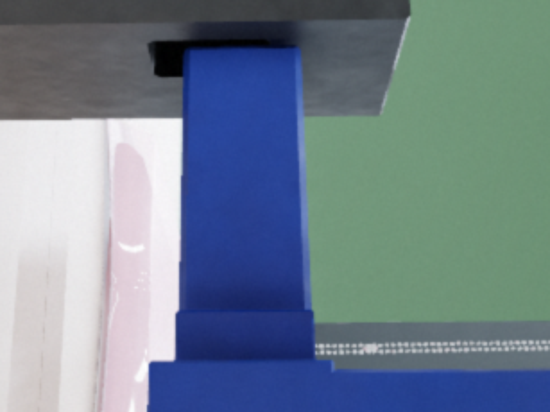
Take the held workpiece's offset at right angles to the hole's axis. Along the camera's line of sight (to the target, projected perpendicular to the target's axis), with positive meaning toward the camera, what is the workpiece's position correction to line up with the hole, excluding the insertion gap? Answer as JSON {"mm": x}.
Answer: {"mm": -1.8}

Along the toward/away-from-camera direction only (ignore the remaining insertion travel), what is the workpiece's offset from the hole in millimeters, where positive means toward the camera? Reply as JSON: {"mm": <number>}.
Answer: {"mm": 1.8}

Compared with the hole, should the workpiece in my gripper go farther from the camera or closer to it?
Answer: It should go farther from the camera.

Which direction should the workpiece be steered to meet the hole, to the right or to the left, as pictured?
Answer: It should be steered to the left.

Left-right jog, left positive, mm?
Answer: 5.1 mm

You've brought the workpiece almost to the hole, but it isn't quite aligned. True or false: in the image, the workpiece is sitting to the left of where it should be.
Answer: False
